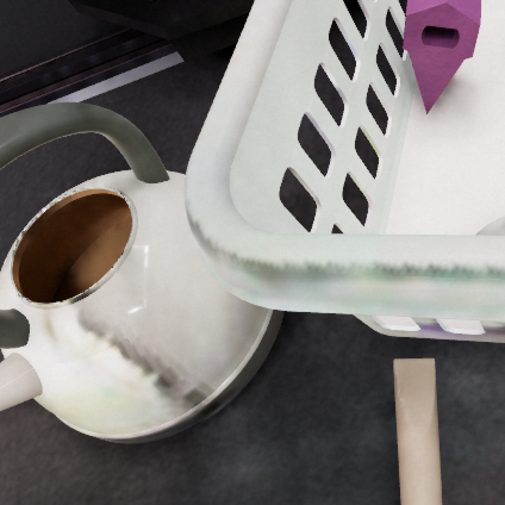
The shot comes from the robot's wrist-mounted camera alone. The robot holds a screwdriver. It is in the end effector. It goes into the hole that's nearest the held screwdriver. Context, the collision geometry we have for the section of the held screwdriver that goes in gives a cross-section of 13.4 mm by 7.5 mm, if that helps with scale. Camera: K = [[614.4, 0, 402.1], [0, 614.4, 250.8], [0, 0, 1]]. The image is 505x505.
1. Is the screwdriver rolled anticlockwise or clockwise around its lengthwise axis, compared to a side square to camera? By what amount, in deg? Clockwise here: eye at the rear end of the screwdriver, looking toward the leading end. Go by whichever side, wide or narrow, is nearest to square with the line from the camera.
8° clockwise
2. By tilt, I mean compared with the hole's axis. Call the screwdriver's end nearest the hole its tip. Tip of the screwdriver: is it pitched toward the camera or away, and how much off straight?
Toward, 5°
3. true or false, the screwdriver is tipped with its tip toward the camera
true
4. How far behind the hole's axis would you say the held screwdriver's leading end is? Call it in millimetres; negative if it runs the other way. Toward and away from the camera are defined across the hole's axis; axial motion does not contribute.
-2
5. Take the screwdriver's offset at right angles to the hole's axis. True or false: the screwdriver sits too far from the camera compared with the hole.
False
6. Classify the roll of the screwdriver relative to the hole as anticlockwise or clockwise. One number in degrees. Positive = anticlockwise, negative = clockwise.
-2
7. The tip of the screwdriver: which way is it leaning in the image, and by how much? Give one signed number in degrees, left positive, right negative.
7°
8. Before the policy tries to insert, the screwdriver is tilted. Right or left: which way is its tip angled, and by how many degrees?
Left, 7 degrees
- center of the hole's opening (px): (440, 37)
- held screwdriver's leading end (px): (413, 359)
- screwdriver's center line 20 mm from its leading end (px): (417, 423)
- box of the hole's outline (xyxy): [421, 25, 459, 48]
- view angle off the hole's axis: 41°
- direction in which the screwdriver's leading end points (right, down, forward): [-0.05, -0.91, 0.41]
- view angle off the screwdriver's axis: 76°
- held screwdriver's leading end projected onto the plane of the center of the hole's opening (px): (439, 33)
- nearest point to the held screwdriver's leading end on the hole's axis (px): (415, 361)
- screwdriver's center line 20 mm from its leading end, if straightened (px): (408, 421)
